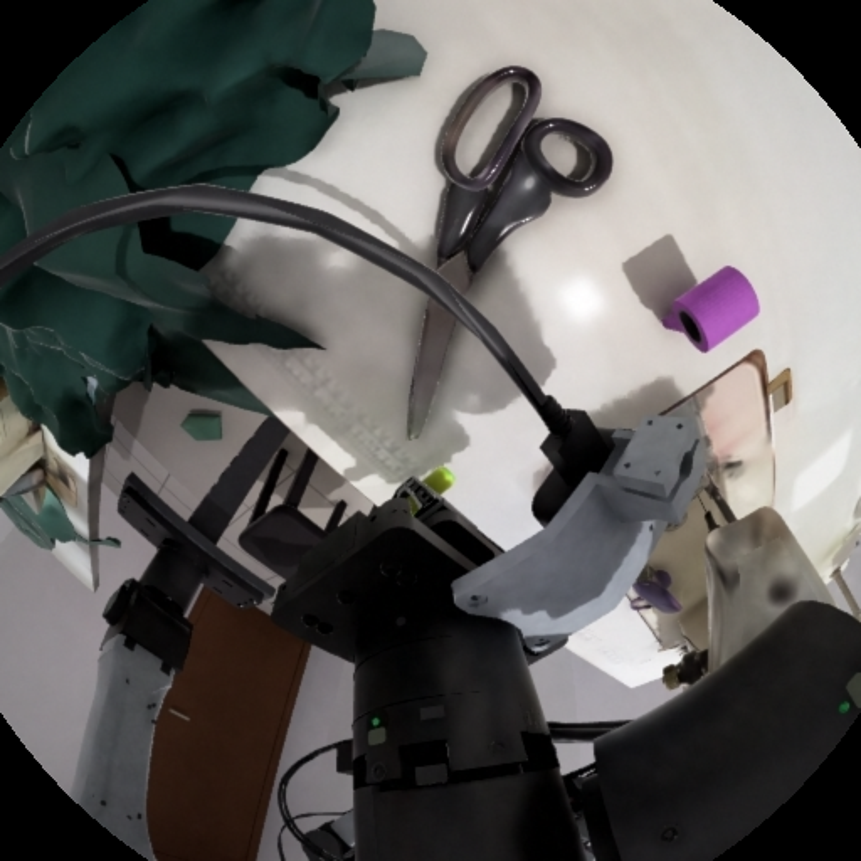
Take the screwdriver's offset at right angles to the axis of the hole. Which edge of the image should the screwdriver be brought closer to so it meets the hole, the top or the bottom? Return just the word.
bottom
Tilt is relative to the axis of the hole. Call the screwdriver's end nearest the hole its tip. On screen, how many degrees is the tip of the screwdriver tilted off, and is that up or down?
8.9°, up
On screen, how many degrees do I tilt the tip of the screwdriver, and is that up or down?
8.9°, down
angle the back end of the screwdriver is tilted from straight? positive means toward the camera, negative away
+10.6°
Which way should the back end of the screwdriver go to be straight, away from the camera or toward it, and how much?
Away from the camera, 10.6 degrees.
